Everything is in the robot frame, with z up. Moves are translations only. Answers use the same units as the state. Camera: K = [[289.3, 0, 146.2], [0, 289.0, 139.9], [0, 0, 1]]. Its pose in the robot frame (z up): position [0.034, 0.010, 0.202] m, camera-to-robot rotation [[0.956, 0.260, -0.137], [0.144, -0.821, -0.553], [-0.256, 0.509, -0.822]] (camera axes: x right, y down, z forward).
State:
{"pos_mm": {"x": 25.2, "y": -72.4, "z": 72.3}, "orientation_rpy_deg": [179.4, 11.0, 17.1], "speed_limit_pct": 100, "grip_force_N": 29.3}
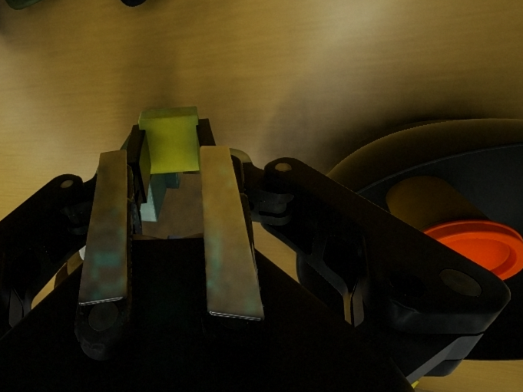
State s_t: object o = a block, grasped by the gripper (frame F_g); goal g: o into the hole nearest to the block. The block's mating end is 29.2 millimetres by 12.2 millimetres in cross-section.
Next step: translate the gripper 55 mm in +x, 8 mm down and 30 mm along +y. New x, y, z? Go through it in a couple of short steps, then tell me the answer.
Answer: Now at {"x": 25.2, "y": -72.4, "z": 72.3}
Move by {"x": 55.0, "y": 30.0, "z": -8.0}
x: 25.2 + 55.0 = 80.2
y: -72.4 + 30.0 = -42.4
z: 72.3 - 8.0 = 64.3
=> {"x": 80.2, "y": -42.4, "z": 64.3}

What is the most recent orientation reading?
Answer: [179.4, 11.0, 17.1]
